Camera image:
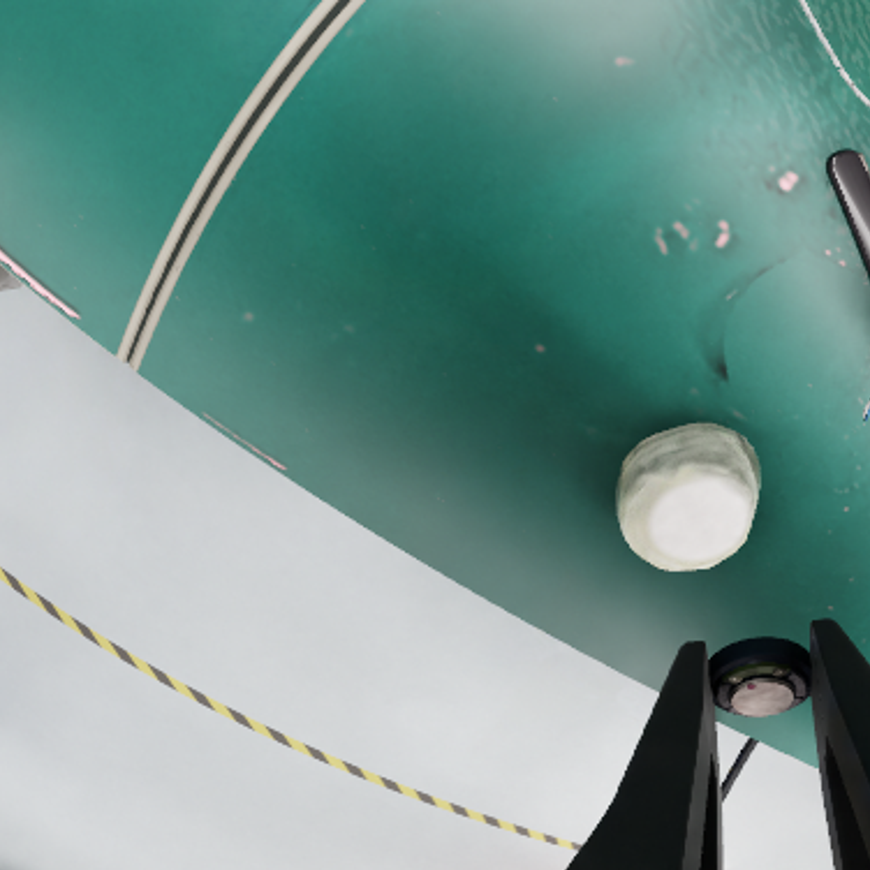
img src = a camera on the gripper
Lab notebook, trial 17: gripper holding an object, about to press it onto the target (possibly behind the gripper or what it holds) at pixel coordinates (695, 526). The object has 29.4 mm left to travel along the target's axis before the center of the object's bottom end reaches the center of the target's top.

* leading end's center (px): (759, 671)
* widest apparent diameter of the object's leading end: 112 px
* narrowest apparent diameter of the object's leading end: 64 px
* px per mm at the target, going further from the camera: 4.5
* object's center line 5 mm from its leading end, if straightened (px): (768, 698)
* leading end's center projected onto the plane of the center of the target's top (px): (718, 541)

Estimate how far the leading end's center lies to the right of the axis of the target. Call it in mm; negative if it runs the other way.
3.2

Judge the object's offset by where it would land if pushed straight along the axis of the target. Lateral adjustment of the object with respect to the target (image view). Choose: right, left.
Left

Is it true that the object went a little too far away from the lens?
Yes

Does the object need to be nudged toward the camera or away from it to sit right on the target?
Toward it

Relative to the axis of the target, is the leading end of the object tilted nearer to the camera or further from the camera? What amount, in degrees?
nearer, 1°

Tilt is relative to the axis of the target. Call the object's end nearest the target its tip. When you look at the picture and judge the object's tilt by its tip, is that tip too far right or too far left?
The tip is too far right.
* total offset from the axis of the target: 5.6 mm
